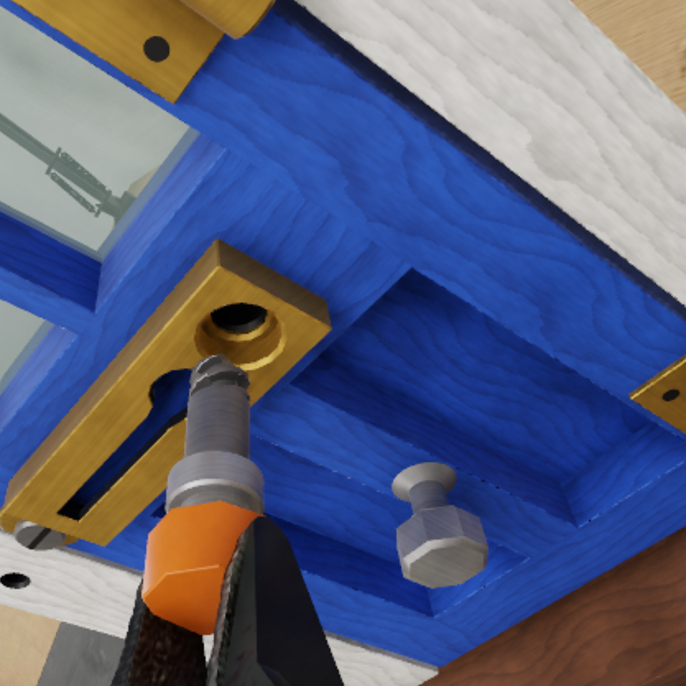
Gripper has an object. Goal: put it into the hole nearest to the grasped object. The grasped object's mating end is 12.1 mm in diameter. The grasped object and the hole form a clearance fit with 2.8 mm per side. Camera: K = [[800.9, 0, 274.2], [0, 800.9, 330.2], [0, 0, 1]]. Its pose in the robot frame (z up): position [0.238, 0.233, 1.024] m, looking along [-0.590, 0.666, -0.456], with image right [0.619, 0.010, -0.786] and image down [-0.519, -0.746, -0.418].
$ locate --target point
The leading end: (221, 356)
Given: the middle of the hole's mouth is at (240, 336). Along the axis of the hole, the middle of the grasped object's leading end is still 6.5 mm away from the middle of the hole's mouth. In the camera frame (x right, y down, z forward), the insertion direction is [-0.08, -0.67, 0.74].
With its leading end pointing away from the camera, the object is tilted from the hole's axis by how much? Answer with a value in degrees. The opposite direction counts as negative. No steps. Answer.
-0.7
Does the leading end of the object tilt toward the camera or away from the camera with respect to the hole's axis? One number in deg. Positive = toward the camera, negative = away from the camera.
0.7
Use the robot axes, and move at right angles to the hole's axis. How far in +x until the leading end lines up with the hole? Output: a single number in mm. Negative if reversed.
2.1
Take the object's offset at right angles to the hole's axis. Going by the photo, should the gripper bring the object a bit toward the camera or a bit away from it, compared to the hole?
A bit away from the camera, 0.7 mm.
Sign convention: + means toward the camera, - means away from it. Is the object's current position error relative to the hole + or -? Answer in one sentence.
The error is +.
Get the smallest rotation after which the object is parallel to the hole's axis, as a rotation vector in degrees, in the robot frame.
[2, 0, 2]
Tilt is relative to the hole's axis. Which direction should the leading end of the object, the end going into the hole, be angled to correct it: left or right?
left
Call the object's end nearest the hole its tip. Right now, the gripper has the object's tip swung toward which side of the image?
Right
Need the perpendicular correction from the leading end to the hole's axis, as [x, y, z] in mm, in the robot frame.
[2.1, 0.3, -3.8]
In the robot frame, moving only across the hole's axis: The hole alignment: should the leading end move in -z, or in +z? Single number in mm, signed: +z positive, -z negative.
-3.8
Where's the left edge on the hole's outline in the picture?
(198, 339)
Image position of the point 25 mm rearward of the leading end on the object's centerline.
(217, 451)
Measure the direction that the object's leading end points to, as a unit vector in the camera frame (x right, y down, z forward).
[-0.02, -0.68, 0.74]
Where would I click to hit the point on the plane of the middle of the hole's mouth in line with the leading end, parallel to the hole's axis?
(220, 335)
